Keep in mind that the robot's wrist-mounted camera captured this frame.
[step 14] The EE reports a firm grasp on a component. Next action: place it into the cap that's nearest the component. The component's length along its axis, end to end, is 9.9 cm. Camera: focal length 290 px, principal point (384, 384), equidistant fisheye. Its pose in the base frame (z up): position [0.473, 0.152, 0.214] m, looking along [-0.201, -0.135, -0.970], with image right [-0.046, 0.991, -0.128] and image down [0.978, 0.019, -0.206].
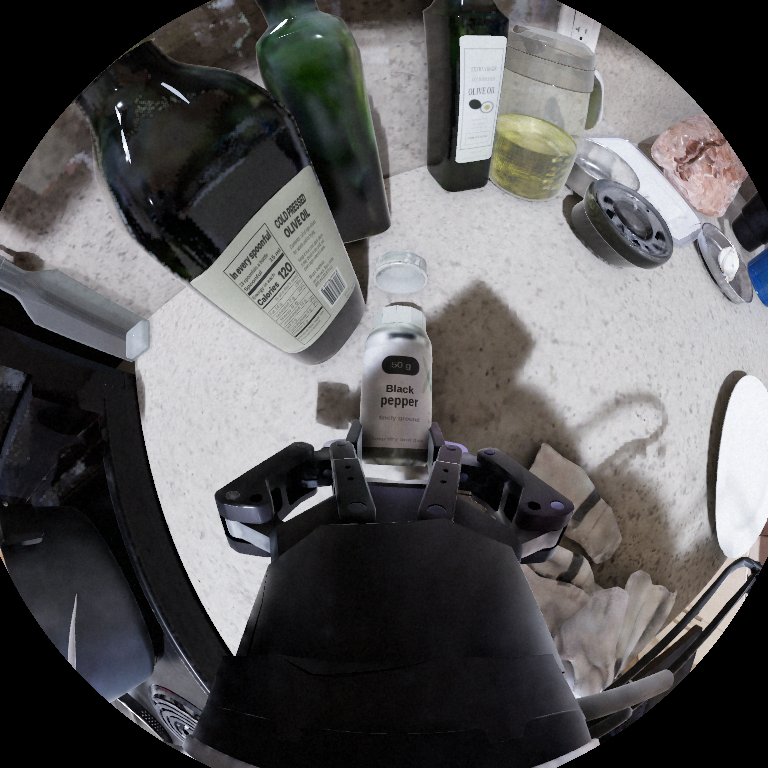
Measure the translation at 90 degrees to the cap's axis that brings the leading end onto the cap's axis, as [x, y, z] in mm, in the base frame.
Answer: [0.2, -0.6, -4.4]
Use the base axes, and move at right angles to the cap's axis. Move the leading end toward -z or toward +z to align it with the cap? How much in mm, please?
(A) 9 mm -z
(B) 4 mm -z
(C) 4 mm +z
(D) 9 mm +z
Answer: B
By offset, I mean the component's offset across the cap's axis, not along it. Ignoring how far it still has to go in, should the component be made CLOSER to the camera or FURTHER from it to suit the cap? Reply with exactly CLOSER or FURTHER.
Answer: FURTHER
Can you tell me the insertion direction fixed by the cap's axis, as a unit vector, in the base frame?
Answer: [-1.00, 0.00, -0.05]
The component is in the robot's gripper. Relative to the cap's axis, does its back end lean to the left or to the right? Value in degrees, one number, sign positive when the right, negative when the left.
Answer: 0
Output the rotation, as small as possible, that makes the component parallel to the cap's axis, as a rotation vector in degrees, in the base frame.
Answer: [0, 1, 0]
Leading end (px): (399, 318)
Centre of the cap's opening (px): (400, 279)
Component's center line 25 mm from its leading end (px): (398, 351)
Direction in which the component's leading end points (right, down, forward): [0.05, -0.96, 0.26]
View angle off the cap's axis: 55°
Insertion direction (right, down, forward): [0.05, -0.97, 0.25]
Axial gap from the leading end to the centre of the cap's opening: 37 mm
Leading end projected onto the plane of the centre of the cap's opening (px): (400, 276)
